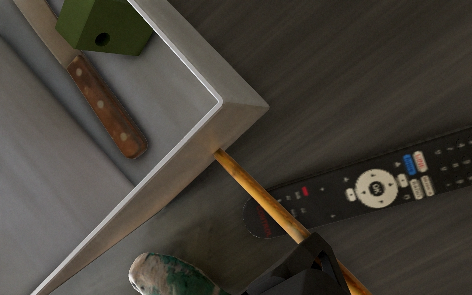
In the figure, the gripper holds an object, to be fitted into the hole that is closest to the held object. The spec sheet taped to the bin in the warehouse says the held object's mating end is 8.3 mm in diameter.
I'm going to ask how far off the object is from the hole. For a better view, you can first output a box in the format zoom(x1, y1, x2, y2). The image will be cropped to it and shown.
zoom(40, 0, 270, 230)
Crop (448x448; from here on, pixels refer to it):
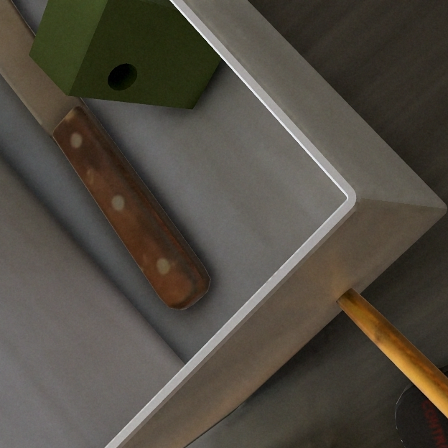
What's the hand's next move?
Move the object 3.3 mm to the left and 6.0 mm toward the viewer. Then push it straight in.
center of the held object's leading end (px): [340, 291]
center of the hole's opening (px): [122, 77]
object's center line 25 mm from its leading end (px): [392, 343]
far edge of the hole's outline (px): [131, 85]
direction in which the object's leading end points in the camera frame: [-0.71, -0.70, 0.07]
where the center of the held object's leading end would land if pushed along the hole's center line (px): [138, 80]
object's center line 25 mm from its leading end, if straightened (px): [391, 344]
